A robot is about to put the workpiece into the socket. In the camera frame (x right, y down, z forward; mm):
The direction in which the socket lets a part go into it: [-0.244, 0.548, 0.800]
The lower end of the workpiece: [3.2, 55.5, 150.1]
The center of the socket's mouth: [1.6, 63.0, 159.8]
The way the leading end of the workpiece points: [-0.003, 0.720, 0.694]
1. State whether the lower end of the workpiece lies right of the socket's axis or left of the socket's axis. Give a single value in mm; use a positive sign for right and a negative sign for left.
-1.5
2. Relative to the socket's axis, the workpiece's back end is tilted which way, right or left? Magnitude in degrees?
Left, 14°
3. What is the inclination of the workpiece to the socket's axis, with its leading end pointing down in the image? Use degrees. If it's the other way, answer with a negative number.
12
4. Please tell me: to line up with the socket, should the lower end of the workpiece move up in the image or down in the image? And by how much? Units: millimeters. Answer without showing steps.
Down, 0.6 mm
